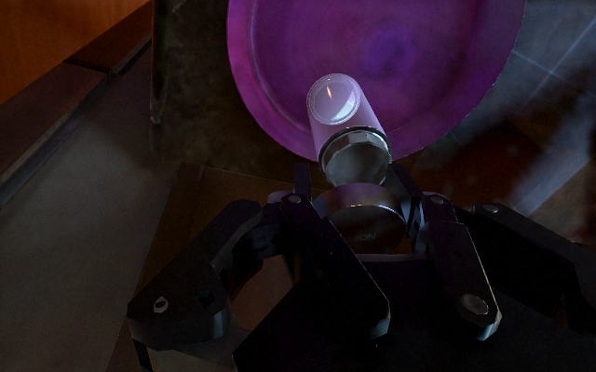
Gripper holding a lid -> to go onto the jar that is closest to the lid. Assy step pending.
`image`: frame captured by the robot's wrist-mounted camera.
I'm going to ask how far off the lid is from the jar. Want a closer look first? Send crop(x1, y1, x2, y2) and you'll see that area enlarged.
crop(260, 100, 470, 310)
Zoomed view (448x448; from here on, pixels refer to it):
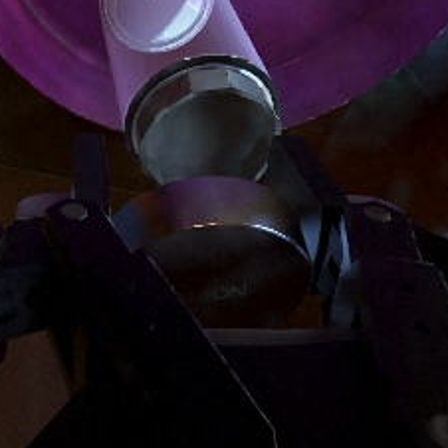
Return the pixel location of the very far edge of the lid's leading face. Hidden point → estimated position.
[217, 299]
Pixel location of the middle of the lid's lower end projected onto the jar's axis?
[246, 247]
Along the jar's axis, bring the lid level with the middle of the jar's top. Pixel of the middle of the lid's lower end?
[170, 145]
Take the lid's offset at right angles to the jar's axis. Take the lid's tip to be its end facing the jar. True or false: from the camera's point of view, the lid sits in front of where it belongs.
True
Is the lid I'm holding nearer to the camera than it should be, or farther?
It's nearer than it should be.
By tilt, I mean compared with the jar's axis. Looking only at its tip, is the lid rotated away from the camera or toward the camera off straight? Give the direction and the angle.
Toward the camera, 3.6°
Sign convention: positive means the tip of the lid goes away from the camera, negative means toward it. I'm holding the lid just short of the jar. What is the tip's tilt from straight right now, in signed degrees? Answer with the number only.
-3.6
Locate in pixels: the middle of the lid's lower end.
[198, 245]
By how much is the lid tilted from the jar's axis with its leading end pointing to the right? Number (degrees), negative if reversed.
4.3
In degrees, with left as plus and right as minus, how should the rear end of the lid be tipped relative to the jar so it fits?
-4.3°
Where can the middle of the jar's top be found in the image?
[211, 148]
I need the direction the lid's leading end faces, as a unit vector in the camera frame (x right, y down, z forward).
[-0.02, -0.71, 0.70]
